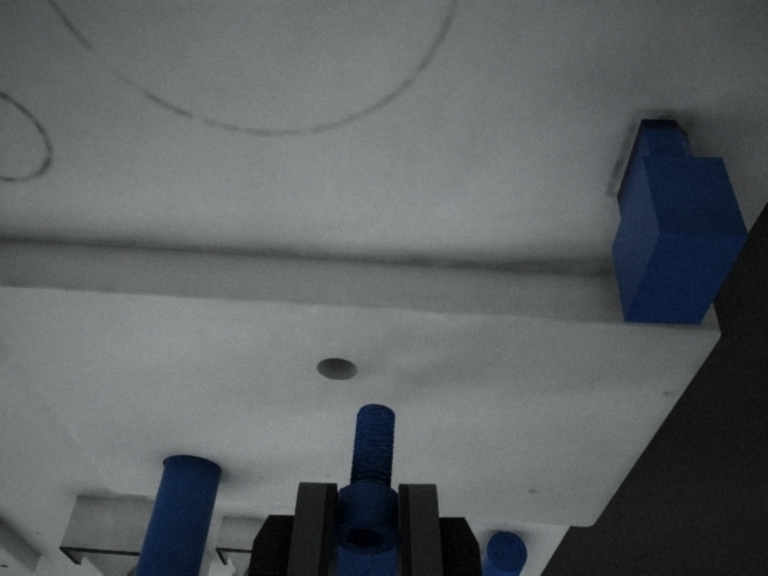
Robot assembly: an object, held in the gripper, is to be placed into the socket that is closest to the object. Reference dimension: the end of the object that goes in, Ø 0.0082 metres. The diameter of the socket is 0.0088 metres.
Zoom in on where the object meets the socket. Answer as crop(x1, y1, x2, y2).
crop(220, 296, 500, 576)
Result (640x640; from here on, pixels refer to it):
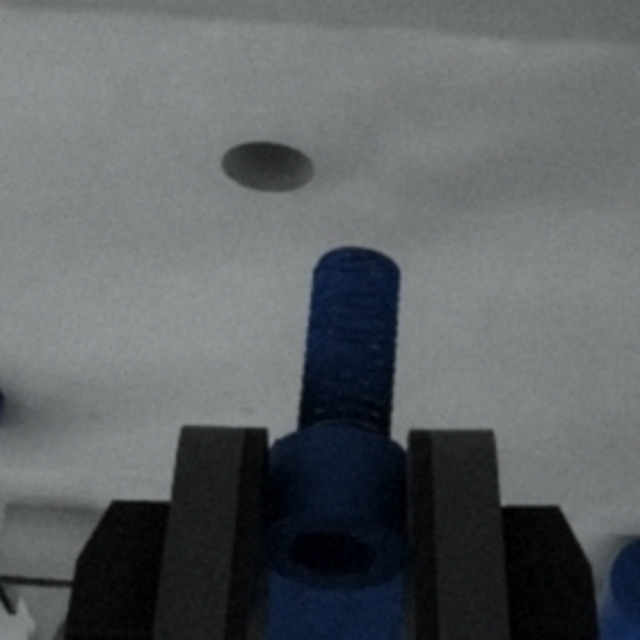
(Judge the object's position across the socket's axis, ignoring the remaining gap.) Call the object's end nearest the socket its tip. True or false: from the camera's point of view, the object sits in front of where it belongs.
False
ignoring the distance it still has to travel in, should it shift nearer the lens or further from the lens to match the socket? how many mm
nearer the lens, 1.5 mm
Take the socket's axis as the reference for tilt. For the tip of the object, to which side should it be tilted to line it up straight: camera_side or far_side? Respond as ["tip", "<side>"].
["tip", "camera_side"]
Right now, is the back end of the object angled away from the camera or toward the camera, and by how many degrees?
Toward the camera, 10 degrees
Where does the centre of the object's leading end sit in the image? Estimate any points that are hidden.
(357, 269)
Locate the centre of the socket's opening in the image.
(268, 168)
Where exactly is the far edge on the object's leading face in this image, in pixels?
(353, 296)
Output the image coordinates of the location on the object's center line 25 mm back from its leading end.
(336, 512)
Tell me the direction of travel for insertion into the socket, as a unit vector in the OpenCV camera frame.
[0.07, -0.78, 0.62]
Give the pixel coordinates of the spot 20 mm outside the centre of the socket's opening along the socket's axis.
(243, 361)
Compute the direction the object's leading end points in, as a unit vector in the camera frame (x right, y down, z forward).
[0.06, -0.67, 0.74]
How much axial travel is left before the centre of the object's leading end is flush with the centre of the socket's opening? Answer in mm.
8.9 mm
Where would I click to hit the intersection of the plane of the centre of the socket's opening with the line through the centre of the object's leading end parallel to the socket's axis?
(364, 187)
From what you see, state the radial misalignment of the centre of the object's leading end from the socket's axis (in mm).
9.5 mm
